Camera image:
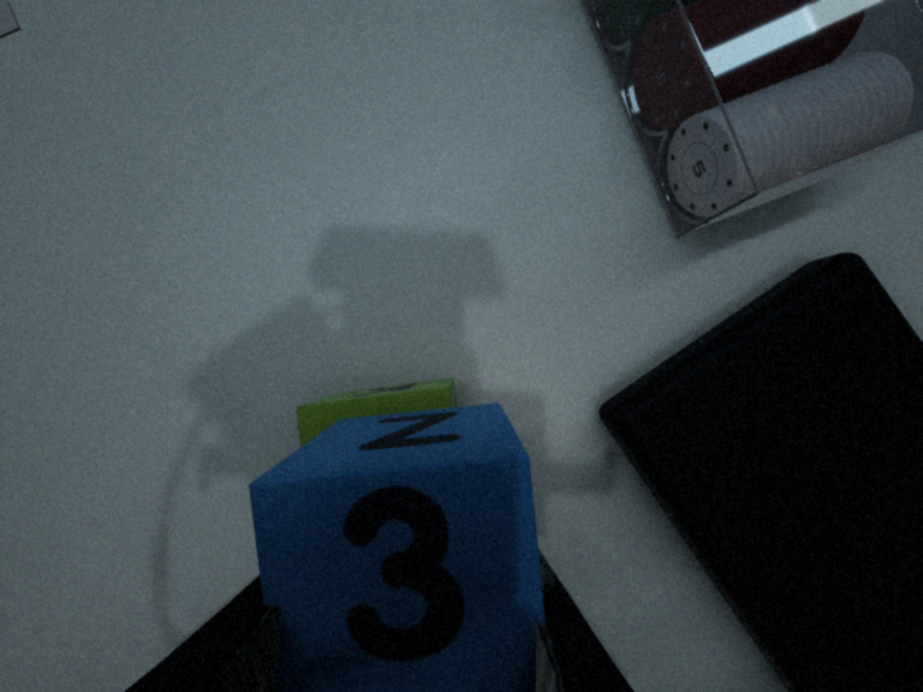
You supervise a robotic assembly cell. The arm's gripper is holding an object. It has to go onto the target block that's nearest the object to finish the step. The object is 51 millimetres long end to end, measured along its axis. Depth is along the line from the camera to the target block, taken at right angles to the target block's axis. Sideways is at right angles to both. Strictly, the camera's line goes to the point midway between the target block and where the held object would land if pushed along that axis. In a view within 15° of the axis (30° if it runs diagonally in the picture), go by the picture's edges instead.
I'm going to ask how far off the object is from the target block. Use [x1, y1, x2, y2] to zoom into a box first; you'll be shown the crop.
[170, 172, 690, 692]
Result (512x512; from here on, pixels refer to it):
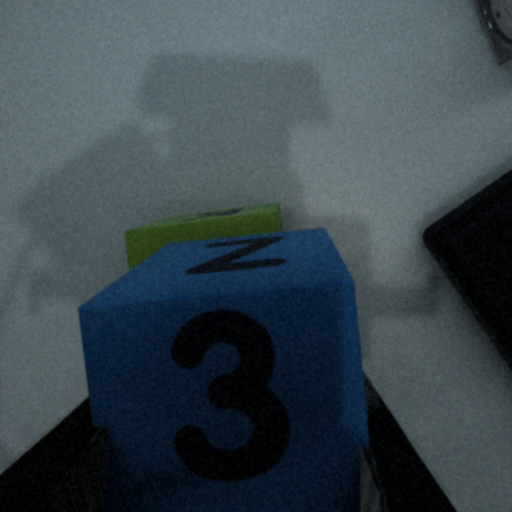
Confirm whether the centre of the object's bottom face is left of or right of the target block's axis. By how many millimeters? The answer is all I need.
Right, 15.5 mm
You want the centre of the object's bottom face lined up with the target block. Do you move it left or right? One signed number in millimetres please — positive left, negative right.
15.5
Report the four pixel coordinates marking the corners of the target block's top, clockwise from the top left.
(122, 230), (276, 210), (296, 362), (141, 382)
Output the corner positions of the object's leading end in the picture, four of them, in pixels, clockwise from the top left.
(166, 243), (325, 226), (341, 384), (184, 400)
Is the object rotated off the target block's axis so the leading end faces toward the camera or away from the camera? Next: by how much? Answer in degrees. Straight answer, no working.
Toward, 3°
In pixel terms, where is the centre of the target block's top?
(209, 296)
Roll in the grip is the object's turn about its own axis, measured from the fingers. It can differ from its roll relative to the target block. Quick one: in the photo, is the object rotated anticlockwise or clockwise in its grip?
It's rotated anticlockwise in its grip.
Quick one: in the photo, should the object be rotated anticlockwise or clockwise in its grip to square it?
It should be rotated clockwise in its grip.
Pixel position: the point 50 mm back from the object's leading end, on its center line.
(230, 428)
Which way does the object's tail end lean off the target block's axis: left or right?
Right
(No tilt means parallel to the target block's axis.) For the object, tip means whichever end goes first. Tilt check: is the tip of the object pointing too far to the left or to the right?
left
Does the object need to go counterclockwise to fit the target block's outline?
Yes
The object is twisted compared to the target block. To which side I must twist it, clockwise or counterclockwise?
Counterclockwise
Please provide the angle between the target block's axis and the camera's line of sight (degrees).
20°
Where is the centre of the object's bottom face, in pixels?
(254, 314)
